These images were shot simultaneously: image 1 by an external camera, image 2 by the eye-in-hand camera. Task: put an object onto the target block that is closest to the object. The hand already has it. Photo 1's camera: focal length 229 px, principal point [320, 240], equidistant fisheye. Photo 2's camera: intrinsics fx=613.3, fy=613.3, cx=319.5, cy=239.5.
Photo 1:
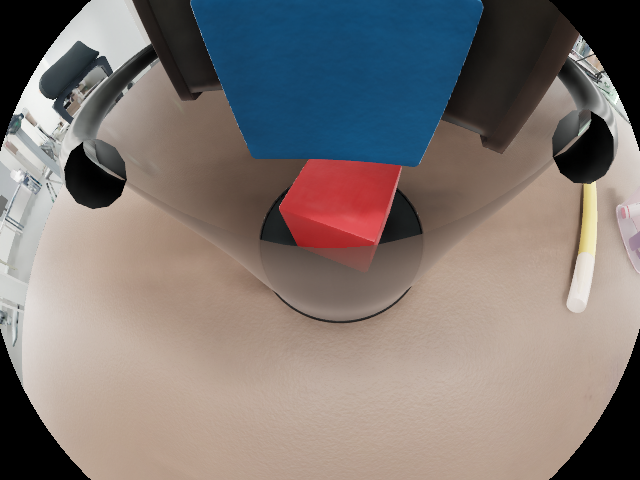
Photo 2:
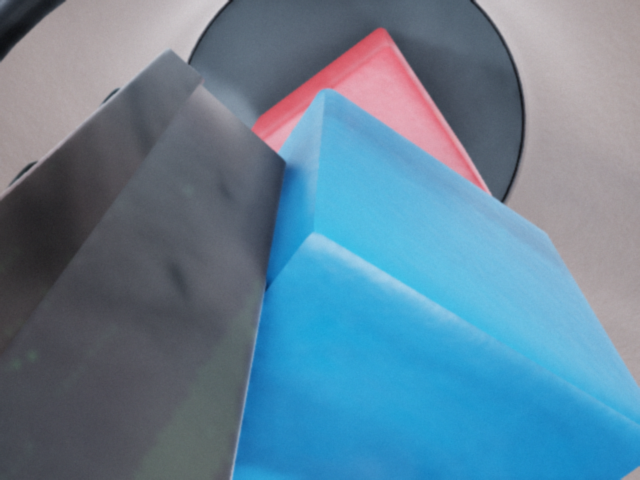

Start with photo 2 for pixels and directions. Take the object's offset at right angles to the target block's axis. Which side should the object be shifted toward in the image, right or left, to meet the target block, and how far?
Right, 1 mm

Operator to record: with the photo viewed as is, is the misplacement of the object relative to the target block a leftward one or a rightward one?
Leftward

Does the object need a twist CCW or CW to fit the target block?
It needs a 20° twist CW.

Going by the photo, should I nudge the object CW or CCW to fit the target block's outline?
Nudge it 20° CW.

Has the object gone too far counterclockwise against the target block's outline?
Yes

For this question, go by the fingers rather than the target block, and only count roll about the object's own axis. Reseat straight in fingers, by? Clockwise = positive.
+11°

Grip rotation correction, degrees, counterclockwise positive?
-11°

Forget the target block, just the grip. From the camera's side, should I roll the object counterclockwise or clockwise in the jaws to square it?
clockwise

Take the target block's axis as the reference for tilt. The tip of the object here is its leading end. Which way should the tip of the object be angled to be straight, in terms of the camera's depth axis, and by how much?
Away from the camera, 6°

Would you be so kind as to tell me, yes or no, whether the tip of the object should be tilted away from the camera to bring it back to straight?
Yes
